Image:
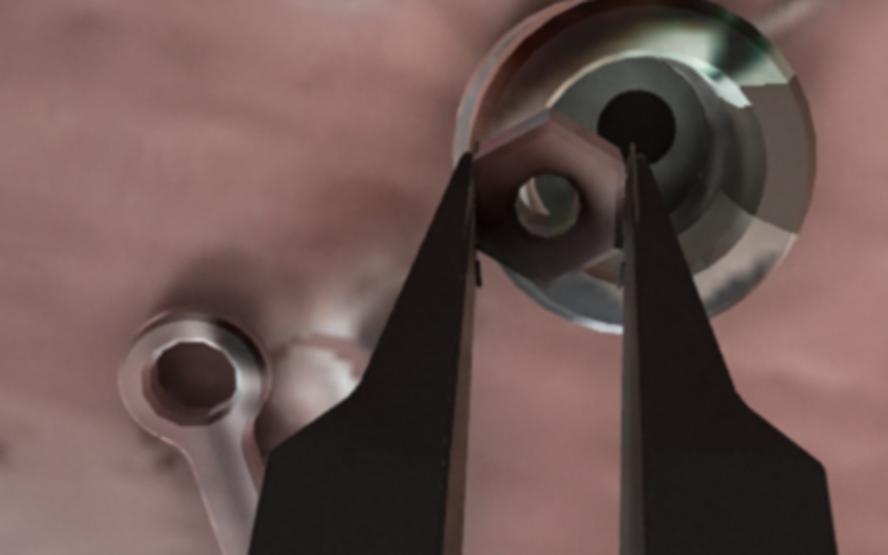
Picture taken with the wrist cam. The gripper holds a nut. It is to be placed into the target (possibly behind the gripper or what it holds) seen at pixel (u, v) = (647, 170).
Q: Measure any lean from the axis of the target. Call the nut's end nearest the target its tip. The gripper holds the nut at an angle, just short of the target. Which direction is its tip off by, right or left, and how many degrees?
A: Right, 5 degrees
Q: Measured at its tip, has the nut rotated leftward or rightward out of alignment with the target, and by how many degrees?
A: Rightward, 5°
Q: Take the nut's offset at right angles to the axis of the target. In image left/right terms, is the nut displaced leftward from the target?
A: Yes
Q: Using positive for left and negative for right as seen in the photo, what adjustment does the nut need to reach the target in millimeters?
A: -11.0 mm
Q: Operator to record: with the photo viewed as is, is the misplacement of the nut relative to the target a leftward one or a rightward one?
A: Leftward
